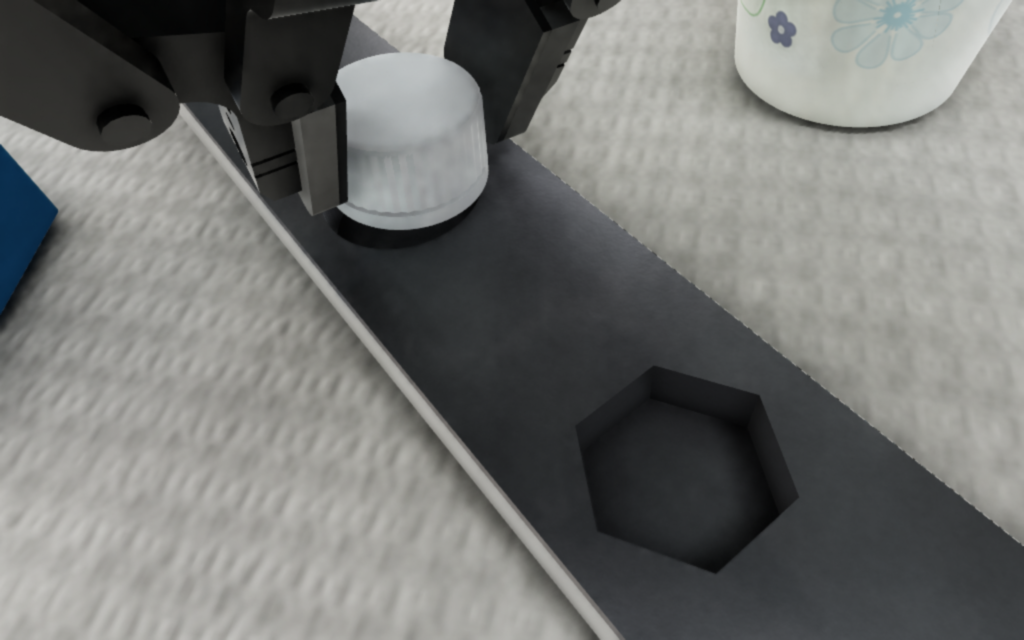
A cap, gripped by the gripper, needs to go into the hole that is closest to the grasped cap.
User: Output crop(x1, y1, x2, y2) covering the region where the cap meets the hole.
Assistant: crop(270, 0, 580, 310)
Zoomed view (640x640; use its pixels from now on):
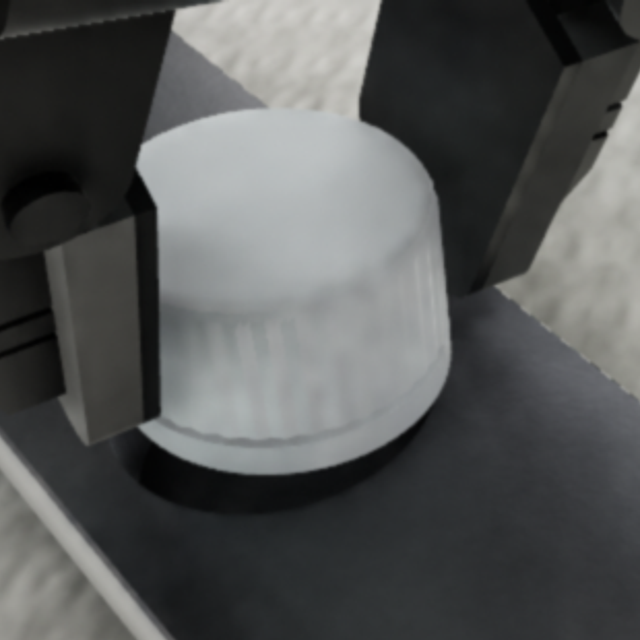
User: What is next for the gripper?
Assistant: Tilt the cap's top 5 degrees to the left, pivoting on its bottom. Move the cap 2 mm to the left and 1 mm toward the viewer. Then push it straight in.
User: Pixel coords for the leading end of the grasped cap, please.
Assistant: [286, 360]
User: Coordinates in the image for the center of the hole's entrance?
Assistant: [272, 386]
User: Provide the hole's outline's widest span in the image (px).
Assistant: 339
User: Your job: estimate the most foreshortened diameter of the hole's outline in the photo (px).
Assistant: 230
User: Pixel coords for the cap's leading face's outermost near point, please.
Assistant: [320, 471]
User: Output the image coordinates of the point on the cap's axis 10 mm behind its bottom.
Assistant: [271, 274]
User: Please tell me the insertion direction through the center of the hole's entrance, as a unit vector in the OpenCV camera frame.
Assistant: [0.10, 0.58, 0.81]
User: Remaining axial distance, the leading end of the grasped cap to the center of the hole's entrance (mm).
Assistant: 2 mm
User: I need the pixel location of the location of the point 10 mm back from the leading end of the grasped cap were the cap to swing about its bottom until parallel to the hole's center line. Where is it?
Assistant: [262, 278]
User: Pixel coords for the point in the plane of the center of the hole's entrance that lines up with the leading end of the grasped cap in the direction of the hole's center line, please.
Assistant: [289, 372]
